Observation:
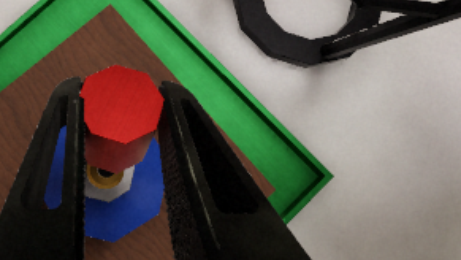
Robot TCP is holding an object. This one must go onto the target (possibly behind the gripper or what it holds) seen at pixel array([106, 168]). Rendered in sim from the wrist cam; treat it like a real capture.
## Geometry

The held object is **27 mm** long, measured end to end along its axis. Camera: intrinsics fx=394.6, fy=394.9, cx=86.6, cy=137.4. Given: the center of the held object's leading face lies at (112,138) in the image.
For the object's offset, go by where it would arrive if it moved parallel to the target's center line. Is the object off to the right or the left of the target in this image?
The right

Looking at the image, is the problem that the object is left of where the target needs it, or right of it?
It's right of it.

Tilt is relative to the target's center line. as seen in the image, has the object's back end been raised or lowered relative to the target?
it's been raised.

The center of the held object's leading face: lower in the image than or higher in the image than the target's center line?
Higher

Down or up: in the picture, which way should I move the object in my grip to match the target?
down

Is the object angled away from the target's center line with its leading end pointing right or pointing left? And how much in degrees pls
Left, 1°
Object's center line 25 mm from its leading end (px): (119,105)
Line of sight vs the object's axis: 23°
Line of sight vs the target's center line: 4°
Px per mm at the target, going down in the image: 2.5
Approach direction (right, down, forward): [0.00, 0.13, 0.99]
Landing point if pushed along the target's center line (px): (109,144)
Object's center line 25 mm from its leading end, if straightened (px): (118,127)
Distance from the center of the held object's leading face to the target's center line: 9.6 mm
